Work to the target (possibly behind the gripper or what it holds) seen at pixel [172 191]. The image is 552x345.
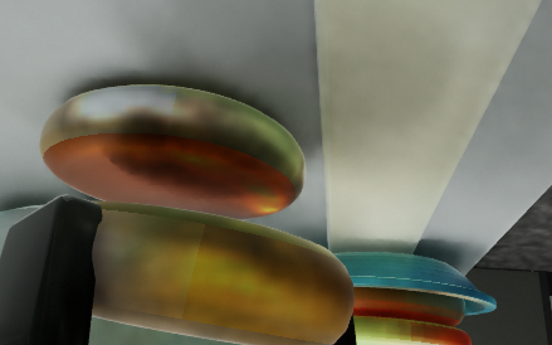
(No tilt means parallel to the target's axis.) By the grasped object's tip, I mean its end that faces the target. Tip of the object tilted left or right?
Right
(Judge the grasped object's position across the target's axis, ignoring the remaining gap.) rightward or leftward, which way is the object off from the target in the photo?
rightward
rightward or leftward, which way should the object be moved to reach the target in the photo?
leftward
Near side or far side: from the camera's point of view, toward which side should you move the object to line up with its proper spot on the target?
Far side
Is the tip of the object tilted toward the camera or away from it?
toward
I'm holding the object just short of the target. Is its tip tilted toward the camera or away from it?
Toward the camera.
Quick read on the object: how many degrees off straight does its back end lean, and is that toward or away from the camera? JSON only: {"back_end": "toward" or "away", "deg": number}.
{"back_end": "away", "deg": 7.5}
